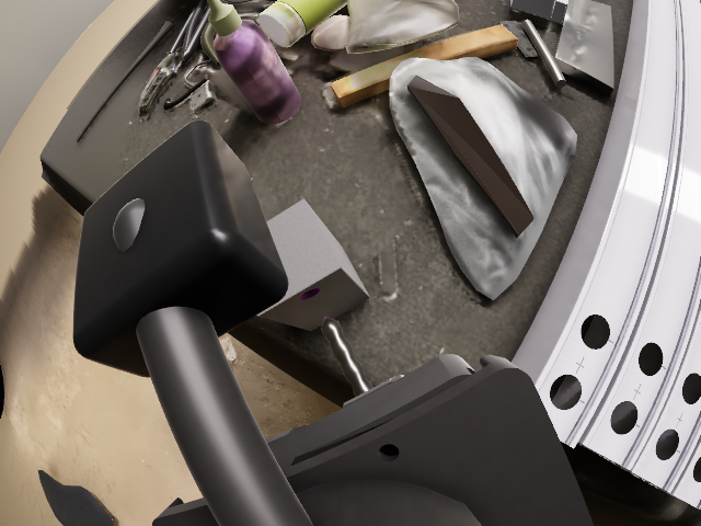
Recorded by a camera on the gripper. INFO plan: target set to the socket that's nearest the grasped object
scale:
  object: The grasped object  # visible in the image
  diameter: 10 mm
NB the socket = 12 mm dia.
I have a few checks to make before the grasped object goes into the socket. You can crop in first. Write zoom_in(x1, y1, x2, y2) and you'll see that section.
zoom_in(250, 260, 370, 380)
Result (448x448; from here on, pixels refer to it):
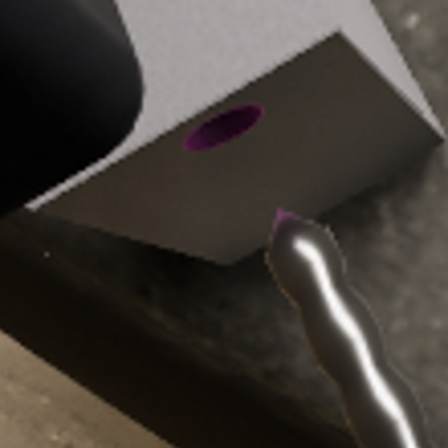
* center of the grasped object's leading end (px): (278, 208)
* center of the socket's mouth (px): (223, 128)
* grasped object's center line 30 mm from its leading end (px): (377, 401)
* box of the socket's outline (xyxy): [185, 106, 260, 149]
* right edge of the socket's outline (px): (261, 109)
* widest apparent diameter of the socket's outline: 83 px
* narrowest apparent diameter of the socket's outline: 27 px
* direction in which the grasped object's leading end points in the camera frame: [-0.46, -0.81, 0.36]
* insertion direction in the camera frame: [-0.46, -0.82, 0.34]
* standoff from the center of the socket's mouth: 14 mm
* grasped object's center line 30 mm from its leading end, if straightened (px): (378, 401)
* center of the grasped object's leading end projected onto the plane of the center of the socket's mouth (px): (235, 122)

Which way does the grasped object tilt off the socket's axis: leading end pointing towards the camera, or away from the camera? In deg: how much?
away, 1°

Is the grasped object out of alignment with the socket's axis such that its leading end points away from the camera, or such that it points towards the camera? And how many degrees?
away, 1°
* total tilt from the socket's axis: 1°
